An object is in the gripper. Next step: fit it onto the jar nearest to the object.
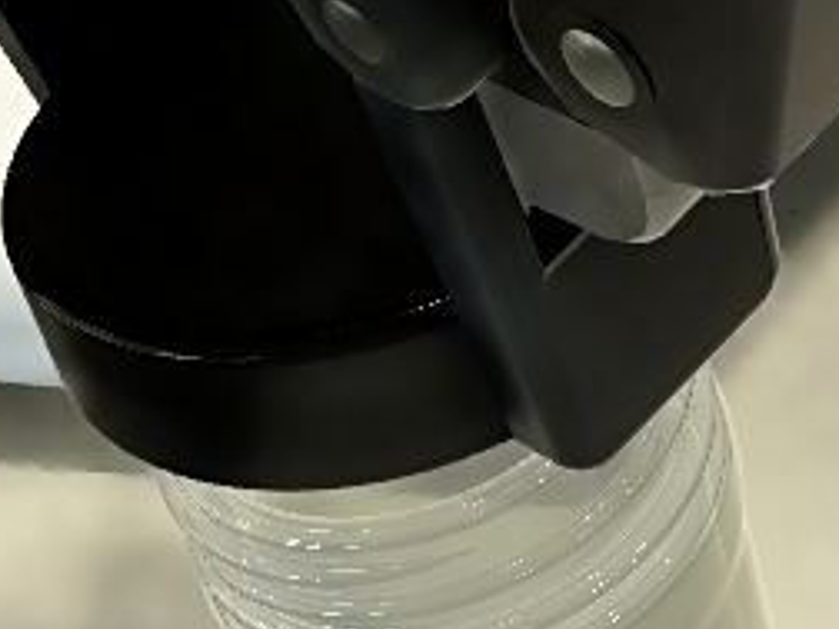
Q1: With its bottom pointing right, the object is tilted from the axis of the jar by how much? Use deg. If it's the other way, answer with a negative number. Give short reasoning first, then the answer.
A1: Bottom at [363, 258]
10 mm back along its center line: [333, 152]
If it were straight, that would be at [321, 155]
The difference has a component of 12.6 px right
At about 13.69 px/mm, that's 12.6 / 13.69 = 0.9 mm
Its back end leans asin(0.9 / 10) = 5° that way, so its bottom points left
Final answer: -5
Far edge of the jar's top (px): [339, 192]
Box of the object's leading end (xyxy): [53, 67, 689, 493]
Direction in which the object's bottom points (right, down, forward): [0.21, 0.64, 0.74]
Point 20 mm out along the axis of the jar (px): [318, 139]
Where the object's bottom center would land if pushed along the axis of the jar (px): [395, 338]
